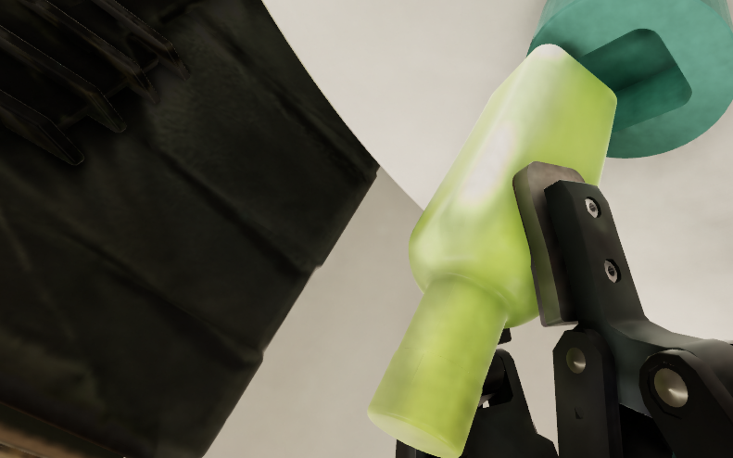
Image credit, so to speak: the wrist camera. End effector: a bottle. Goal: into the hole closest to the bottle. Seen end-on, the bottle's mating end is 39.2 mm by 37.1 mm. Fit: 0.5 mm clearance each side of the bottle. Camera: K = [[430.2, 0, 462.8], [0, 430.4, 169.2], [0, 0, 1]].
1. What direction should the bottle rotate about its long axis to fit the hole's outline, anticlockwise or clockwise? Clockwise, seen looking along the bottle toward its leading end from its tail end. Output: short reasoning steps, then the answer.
Across its leading end, its midline runs from (513, 70) to (586, 129)
Matched to the hole, that would run from (523, 62) to (576, 135)
So it's rolled about 16° anticlockwise
Final answer: clockwise

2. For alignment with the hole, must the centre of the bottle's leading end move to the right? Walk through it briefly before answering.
Leading end at (550, 100), hole at (622, 86)
Gap along the axis ≈ 12.1 mm
Pushed straight in, it lands at (555, 82)
Its miss has a component of 66.5 px to the left
Scale that way ≈ 2.64 px/mm
Offset = 66.5 / 2.64 = 25.2 mm
Final answer: yes

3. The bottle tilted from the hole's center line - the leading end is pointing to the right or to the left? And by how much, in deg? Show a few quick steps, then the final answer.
Leading end at (550, 100)
50 mm back along its center line: (516, 192)
If it were straight, that would be at (525, 198)
The difference has a component of 9.9 px to the left
At about 3.3 px/mm, that's 9.9 / 3.3 = 3.0 mm
Its tail end leans asin(3.0 / 50) = 3° that way, so its leading end points to the right
Final answer: right, 3 degrees

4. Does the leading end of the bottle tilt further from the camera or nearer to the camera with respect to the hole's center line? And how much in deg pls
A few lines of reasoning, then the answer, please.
If it were straight, the bottle would be seen about 37° from end-on
It's seen about 36° from end-on
Its tail end leans 37 - 36 = 1° nearer to the camera, so its leading end points further from the camera
Final answer: further, 1 degree

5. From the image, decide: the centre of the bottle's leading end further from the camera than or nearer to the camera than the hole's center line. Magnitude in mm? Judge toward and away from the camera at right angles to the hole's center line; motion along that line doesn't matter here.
further, 1.6 mm

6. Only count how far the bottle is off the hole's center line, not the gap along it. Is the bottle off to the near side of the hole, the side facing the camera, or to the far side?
far

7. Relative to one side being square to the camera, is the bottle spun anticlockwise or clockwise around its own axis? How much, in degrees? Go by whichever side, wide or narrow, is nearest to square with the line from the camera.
clockwise, 24 degrees

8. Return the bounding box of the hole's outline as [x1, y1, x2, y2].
[550, 19, 698, 138]

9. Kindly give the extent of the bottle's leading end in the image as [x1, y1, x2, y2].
[485, 33, 626, 154]

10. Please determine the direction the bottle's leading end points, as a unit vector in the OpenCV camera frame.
[0.35, -0.66, 0.66]

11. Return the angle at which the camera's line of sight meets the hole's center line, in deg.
34 degrees
